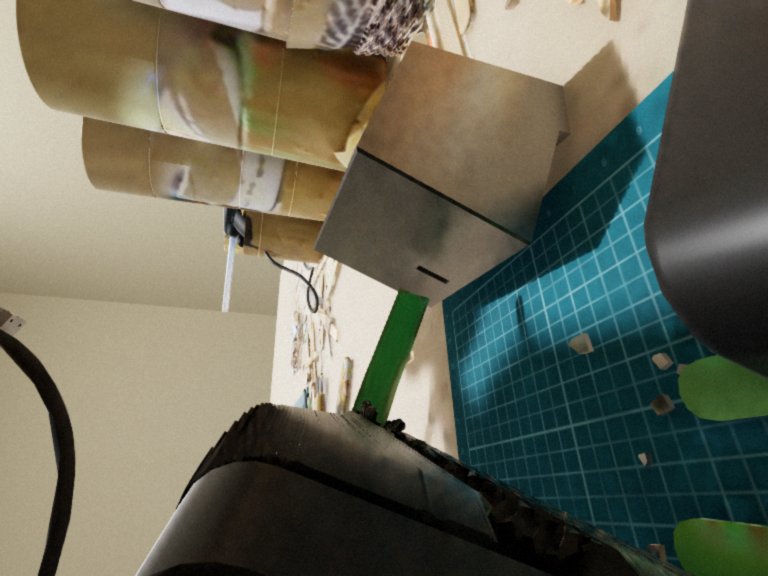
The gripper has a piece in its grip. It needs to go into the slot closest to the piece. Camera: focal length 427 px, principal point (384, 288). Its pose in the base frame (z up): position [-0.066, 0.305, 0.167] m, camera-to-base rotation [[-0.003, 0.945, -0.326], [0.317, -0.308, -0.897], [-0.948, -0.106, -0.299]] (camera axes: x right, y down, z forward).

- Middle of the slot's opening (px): (432, 274)
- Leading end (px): (414, 293)
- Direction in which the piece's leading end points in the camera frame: [0.35, -0.85, 0.40]
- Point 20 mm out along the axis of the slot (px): (411, 334)
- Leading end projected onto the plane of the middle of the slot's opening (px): (421, 274)
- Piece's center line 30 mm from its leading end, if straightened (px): (379, 389)
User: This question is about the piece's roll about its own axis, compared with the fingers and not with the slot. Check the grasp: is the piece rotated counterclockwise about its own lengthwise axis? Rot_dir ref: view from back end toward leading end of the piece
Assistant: Yes
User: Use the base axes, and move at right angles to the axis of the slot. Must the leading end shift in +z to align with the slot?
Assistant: No
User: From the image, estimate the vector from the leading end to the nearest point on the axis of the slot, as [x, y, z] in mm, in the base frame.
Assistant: [0.9, 2.9, -2.3]
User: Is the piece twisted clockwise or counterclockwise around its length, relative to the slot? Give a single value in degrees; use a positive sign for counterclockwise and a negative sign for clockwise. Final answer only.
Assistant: 11
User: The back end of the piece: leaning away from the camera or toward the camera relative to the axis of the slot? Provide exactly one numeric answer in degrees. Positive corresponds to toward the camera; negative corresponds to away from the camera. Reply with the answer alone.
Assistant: -1
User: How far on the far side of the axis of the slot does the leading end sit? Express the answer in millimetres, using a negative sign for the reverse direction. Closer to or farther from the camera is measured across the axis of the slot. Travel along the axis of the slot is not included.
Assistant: 2
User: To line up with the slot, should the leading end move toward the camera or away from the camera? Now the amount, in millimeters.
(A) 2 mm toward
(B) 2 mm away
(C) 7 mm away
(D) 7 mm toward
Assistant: A
